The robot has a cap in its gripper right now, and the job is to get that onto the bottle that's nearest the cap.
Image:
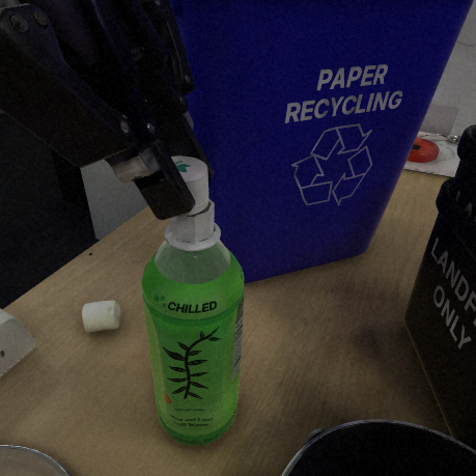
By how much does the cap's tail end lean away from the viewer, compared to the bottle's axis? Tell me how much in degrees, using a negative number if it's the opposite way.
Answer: 0
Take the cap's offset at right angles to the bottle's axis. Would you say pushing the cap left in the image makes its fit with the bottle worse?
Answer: Yes
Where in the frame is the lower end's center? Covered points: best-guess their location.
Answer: (181, 201)
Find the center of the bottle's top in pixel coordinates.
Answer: (191, 204)
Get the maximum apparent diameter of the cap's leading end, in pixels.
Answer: 55
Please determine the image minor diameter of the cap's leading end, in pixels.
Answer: 28
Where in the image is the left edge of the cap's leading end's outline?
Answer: (153, 202)
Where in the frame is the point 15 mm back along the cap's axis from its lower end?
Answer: (180, 177)
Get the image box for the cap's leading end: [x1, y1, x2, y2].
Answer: [153, 188, 208, 216]
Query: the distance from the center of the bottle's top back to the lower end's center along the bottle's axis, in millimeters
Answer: 2.2
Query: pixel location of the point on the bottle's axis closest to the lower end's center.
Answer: (191, 201)
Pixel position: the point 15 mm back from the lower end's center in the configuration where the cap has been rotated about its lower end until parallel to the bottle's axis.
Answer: (180, 177)
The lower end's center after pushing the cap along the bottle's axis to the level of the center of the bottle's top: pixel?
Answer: (181, 205)
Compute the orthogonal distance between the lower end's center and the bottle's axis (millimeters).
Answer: 5.7
